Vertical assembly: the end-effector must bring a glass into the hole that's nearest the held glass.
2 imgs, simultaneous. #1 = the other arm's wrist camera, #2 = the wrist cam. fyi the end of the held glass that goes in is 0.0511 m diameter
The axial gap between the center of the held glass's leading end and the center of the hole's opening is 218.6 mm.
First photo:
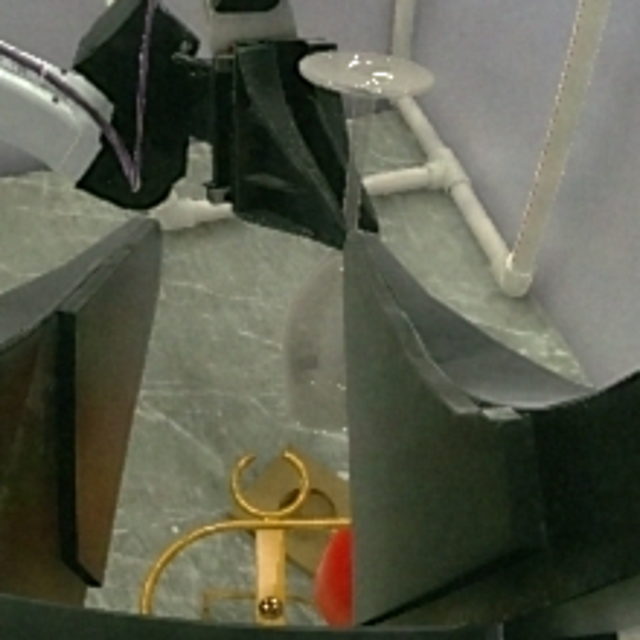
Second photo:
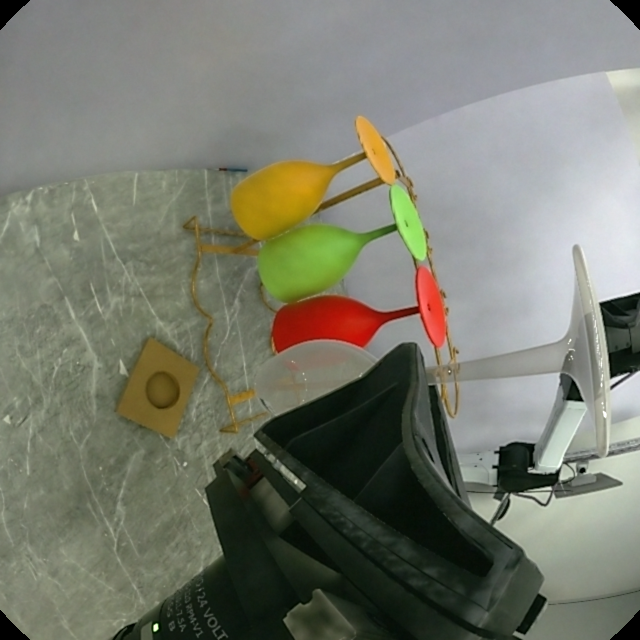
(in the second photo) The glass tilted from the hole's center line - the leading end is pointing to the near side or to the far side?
Far side

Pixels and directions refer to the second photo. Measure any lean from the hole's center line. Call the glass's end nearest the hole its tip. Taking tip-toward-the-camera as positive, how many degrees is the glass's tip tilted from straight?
-18 degrees

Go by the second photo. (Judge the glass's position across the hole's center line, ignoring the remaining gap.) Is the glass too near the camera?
No
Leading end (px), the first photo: (322, 407)
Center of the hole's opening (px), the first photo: (306, 513)
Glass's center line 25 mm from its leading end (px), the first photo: (327, 377)
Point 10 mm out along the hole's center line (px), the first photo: (306, 509)
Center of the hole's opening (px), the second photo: (163, 390)
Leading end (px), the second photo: (281, 386)
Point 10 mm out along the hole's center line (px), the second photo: (165, 390)
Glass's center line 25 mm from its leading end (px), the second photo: (296, 385)
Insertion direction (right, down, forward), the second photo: [-0.78, 0.19, 0.59]
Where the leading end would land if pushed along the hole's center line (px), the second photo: (172, 389)
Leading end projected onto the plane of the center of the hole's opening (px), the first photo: (304, 528)
